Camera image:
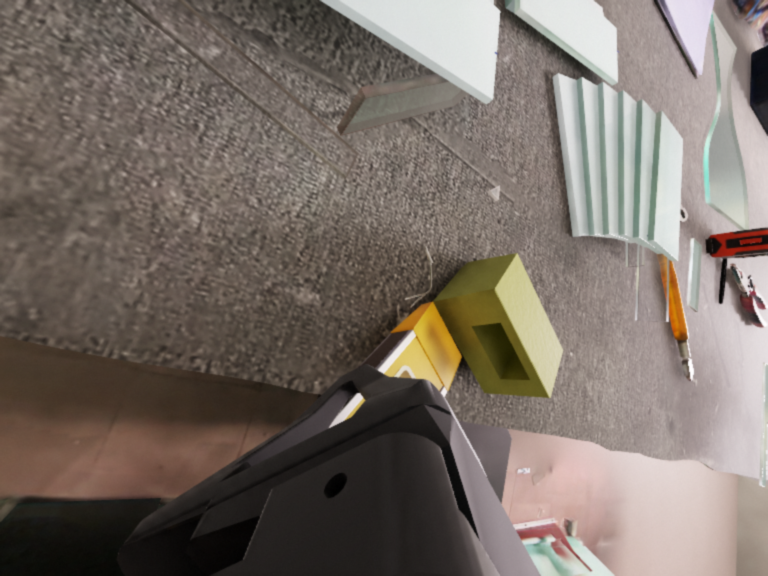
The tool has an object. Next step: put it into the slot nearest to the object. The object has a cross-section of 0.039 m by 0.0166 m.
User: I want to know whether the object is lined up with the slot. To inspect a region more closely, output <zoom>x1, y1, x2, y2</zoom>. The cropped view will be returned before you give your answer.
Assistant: <zoom>340, 220, 560, 440</zoom>
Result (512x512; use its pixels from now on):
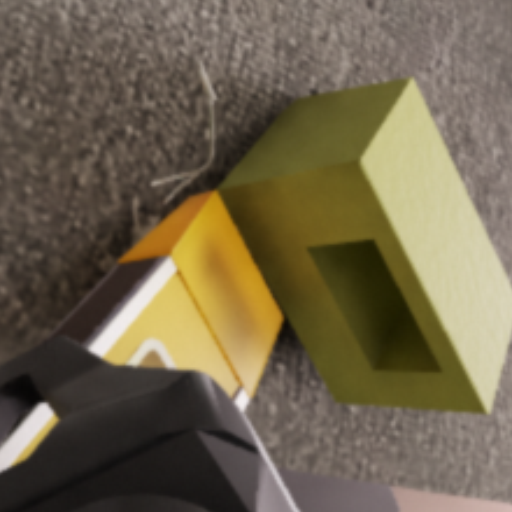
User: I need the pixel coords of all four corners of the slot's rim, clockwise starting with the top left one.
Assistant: (305, 247), (373, 239), (442, 372), (373, 370)
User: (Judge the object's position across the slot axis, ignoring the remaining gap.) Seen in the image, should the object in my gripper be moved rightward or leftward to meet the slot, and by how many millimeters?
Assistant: Rightward, 34.1 mm
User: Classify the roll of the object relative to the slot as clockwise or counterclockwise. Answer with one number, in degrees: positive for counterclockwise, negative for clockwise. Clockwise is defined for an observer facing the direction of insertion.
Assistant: 0
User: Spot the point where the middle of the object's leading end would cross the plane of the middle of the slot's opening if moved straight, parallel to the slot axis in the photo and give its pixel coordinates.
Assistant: (253, 235)
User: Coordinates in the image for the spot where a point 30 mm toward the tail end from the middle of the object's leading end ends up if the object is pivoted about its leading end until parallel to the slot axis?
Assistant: (180, 336)
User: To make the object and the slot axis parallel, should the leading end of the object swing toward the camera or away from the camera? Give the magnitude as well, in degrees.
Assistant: Toward, 4 degrees
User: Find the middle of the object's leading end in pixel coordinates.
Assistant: (238, 256)
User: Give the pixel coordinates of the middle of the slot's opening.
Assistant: (373, 309)
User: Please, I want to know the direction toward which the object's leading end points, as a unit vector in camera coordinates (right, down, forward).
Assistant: [0.56, -0.45, 0.69]
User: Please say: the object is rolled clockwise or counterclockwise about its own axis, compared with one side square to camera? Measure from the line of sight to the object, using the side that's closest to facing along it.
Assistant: Clockwise
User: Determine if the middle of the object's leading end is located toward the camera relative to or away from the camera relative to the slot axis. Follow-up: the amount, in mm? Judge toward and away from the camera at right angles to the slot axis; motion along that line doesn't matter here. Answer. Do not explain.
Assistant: Toward, 0.7 mm
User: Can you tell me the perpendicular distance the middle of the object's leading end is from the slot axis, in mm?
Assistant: 34.1 mm
